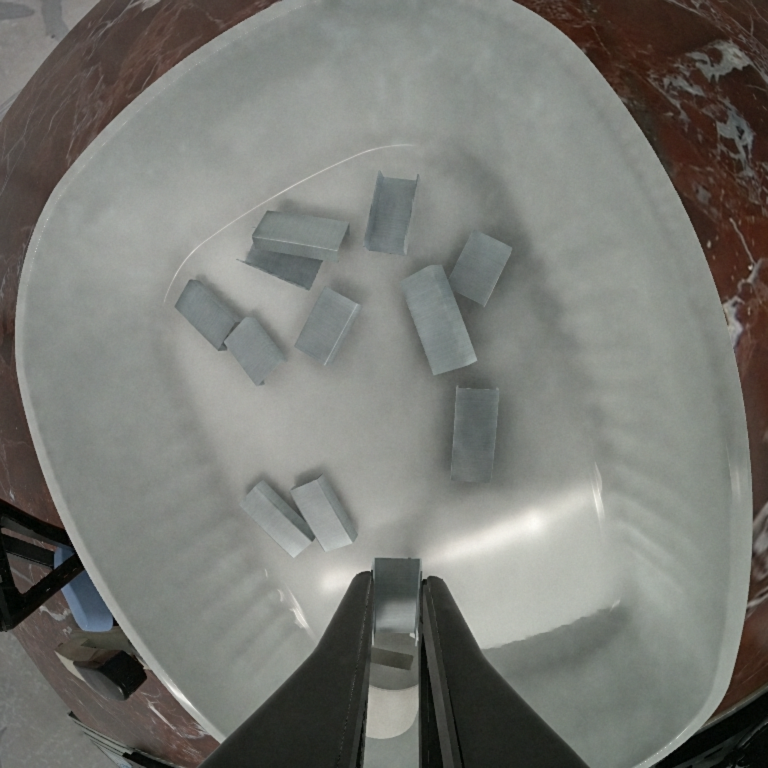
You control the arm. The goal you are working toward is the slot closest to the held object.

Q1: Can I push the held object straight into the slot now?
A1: Not yet. Tilt the held object's back end 6 degrees to the right, pivoting on its leading end. Turn it 9 degrees clockwise, as seen from its back end. Move the held object 2 mm nearer to the camera. Then guide it straight in.
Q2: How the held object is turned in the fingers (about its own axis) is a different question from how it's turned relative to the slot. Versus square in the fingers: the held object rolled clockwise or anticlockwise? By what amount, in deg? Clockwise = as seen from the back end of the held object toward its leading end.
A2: Clockwise, 1 degree
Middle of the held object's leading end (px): (394, 638)
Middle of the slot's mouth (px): (390, 658)
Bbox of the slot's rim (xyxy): [366, 646, 413, 670]
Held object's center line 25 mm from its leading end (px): (396, 576)
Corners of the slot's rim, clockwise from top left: (371, 646), (413, 655), (410, 670), (366, 661)
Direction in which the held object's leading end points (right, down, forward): [-0.01, 0.99, 0.15]
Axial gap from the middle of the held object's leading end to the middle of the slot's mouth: 8 mm
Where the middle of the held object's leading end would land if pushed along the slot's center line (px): (391, 654)
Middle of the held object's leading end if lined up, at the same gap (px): (393, 643)
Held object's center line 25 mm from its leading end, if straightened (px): (406, 576)
